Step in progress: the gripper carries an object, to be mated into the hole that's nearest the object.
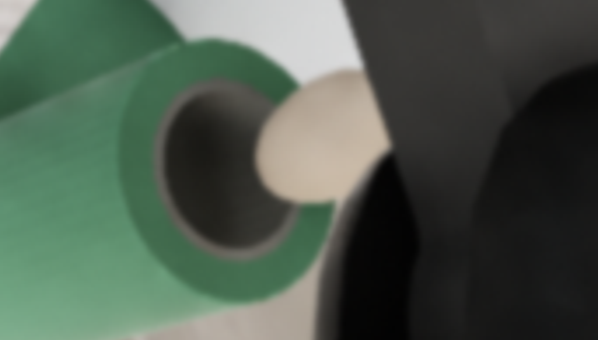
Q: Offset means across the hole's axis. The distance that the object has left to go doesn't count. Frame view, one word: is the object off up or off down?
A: down

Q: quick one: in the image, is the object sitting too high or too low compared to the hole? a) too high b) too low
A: b

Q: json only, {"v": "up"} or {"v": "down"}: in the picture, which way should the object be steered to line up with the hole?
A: {"v": "up"}

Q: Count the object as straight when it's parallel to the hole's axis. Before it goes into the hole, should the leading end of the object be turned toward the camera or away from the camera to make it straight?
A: away

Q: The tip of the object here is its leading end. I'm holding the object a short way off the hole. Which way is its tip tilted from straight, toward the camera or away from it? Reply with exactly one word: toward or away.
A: toward

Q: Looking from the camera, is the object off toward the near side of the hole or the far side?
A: Far side

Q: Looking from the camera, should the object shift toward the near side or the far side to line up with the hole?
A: Near side

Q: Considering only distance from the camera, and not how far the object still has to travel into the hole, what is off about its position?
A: It is too far from the camera

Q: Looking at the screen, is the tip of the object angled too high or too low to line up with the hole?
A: Too low

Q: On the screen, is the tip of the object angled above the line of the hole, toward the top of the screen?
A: No

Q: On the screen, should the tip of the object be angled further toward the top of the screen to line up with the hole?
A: Yes
